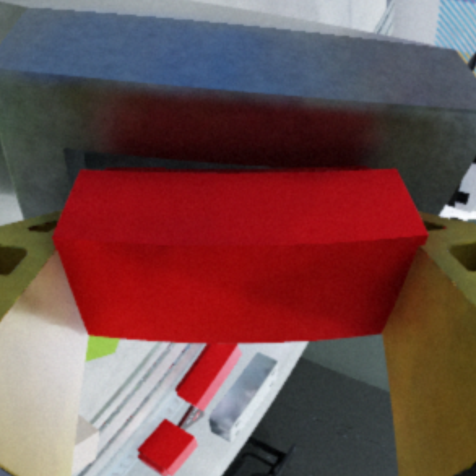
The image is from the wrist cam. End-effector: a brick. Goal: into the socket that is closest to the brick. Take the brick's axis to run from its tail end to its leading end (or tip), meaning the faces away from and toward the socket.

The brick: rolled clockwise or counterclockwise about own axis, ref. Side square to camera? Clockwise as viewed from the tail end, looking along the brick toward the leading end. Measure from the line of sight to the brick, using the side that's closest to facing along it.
Clockwise
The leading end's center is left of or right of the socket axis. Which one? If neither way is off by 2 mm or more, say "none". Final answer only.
Right
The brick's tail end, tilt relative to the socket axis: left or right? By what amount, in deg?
1° left
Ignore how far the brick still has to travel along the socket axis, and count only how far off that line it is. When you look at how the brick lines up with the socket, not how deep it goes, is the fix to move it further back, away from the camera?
Yes
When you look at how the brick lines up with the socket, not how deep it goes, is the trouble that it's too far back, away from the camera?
No
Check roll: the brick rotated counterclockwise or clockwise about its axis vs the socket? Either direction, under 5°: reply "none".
Counterclockwise
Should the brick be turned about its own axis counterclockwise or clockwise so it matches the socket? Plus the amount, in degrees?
7° clockwise
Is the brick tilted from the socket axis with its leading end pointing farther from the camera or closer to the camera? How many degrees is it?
9° farther
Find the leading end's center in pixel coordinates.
[237, 214]
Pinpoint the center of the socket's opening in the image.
[207, 210]
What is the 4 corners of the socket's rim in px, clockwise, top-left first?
[63, 147], [359, 170], [320, 251], [78, 235]
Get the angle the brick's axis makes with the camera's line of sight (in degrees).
43
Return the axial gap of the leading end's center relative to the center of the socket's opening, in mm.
4.0
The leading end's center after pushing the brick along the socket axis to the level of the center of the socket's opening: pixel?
[237, 201]
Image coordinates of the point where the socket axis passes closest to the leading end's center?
[207, 223]
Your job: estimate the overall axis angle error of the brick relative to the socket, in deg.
9
